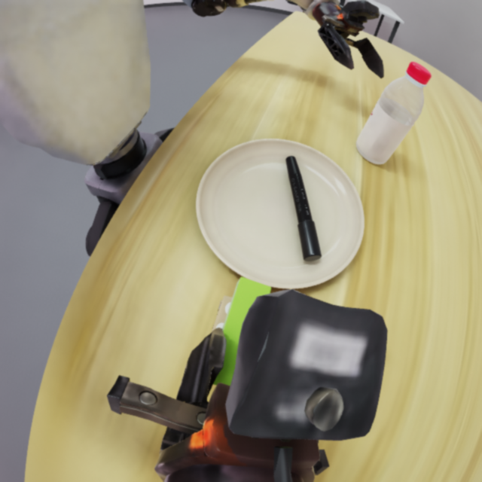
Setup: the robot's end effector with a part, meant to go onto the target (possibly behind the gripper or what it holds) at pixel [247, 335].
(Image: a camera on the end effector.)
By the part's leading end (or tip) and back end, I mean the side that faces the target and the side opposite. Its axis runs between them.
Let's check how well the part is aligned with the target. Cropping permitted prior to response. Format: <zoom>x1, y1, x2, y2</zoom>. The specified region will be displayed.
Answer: <zoom>160, 220, 320, 380</zoom>
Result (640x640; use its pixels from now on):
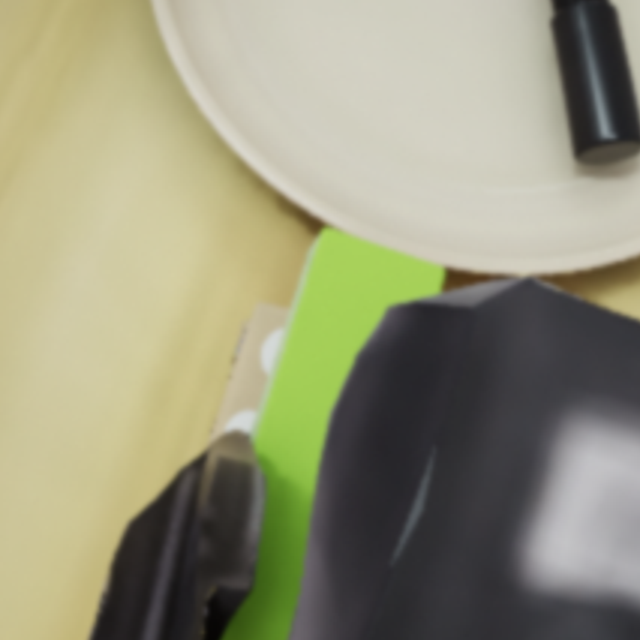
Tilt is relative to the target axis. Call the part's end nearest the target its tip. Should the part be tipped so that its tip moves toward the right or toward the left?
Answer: Its tip should move toward the right.
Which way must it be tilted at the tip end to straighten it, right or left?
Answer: right
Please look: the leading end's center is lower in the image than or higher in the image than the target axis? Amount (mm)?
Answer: higher, 1 mm
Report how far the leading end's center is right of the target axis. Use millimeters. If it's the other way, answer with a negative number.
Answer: -8
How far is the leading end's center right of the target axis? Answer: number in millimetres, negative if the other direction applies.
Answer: -8
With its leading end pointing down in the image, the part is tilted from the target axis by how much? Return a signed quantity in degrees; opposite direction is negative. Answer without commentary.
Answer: 4
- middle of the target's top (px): (350, 461)
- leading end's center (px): (311, 457)
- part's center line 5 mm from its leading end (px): (317, 455)
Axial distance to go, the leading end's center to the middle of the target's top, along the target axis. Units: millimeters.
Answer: Can't tell exactly from nearly end-on: probably 11 to 31 mm. A side view would help.
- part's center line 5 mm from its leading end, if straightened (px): (312, 457)
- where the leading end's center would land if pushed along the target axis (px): (308, 457)
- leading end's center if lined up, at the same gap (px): (358, 462)
